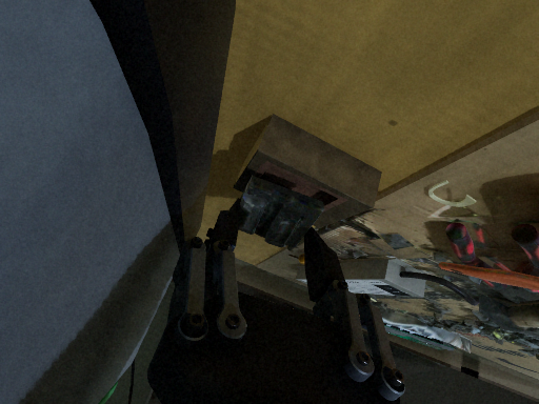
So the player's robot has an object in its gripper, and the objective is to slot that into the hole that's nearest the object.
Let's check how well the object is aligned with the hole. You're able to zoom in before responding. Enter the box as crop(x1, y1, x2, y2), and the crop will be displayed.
crop(220, 140, 390, 310)
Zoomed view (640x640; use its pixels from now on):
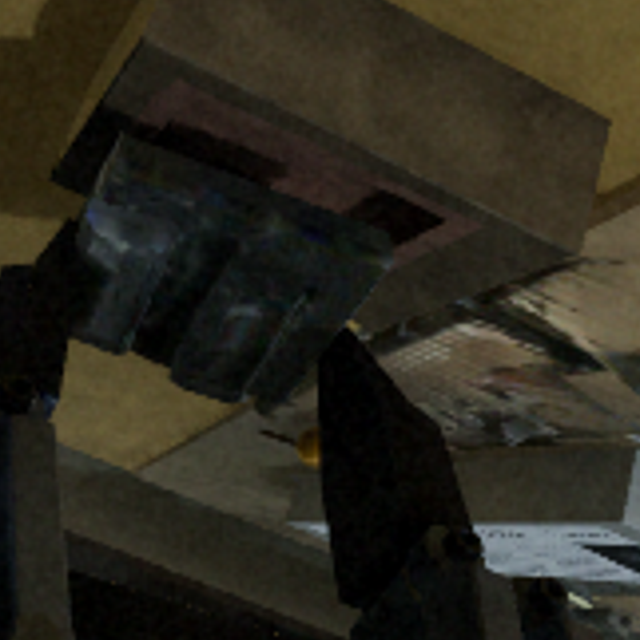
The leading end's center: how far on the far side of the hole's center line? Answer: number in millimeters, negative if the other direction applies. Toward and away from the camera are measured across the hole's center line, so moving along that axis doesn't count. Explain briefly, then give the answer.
Leading end at [207, 258], hole at [277, 195]
Gap along the axis ≈ 20.5 mm
Pushed straight in, it lands at [241, 167]
Its miss has a component of 13.6 px to the near side
Scale that way ≈ 2.14 px/mm
Offset = 13.6 / 2.14 = 6.4 mm
Final answer: -6.4
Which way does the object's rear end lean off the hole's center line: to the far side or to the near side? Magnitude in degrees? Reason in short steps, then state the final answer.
If it were straight, the object would be seen about 69° from end-on
It's seen about 40° from end-on
Its rear end leans 69 - 40 = 29° to the near side, so its leading end points to the far side
Final answer: 29° to the near side
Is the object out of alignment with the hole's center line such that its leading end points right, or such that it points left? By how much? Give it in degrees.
11° left
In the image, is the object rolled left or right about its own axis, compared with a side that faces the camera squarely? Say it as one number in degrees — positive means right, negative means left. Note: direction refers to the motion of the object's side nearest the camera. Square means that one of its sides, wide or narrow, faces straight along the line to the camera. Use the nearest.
22
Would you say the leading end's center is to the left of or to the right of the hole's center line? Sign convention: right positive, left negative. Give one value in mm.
-8.7
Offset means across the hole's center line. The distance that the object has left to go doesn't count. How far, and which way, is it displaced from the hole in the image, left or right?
8.7 mm left
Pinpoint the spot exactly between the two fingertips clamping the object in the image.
[200, 278]
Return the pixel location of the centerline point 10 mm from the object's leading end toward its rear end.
[205, 293]
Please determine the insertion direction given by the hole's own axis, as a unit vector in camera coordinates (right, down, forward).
[0.33, -0.87, 0.37]
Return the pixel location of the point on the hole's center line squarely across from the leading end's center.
[246, 283]
